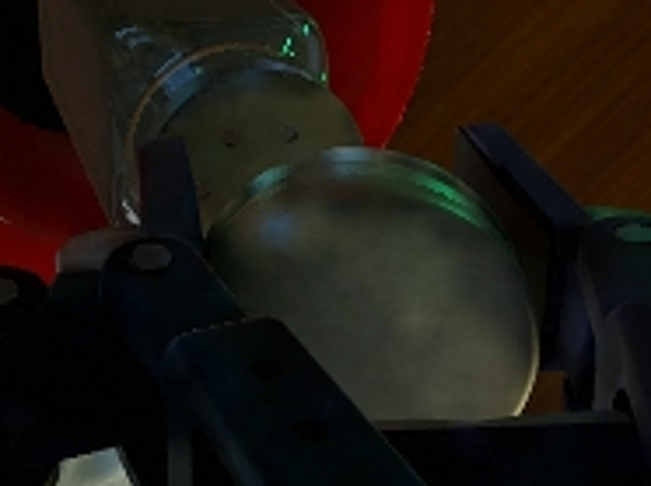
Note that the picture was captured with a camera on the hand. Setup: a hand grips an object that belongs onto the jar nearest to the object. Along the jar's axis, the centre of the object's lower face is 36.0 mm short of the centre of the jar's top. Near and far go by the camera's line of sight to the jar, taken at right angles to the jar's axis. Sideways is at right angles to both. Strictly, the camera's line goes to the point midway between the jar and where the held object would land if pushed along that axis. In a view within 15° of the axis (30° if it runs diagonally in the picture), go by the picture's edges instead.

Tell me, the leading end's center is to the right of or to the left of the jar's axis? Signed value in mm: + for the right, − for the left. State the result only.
-0.3
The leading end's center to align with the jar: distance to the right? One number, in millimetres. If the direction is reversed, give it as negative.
0.3
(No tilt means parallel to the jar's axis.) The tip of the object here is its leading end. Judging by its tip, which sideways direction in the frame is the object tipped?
Right
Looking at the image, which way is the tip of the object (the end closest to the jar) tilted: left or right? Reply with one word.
right
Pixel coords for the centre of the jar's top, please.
(260, 187)
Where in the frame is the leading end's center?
(356, 300)
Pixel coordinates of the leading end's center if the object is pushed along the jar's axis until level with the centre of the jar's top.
(258, 188)
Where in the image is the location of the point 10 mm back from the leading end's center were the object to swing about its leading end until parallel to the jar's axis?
(391, 340)
